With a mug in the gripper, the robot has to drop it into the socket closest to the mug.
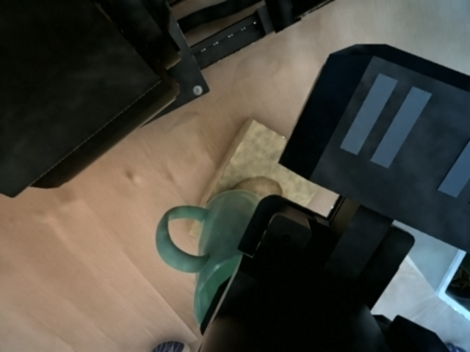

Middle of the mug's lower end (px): (234, 219)
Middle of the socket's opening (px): (255, 207)
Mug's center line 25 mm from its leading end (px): (239, 233)
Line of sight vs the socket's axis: 31 degrees
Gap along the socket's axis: 9.7 mm
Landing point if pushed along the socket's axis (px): (233, 214)
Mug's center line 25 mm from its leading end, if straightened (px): (238, 233)
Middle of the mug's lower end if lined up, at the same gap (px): (257, 212)

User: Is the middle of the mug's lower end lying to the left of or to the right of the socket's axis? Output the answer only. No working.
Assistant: Left

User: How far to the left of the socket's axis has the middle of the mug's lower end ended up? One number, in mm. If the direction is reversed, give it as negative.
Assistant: +24.6
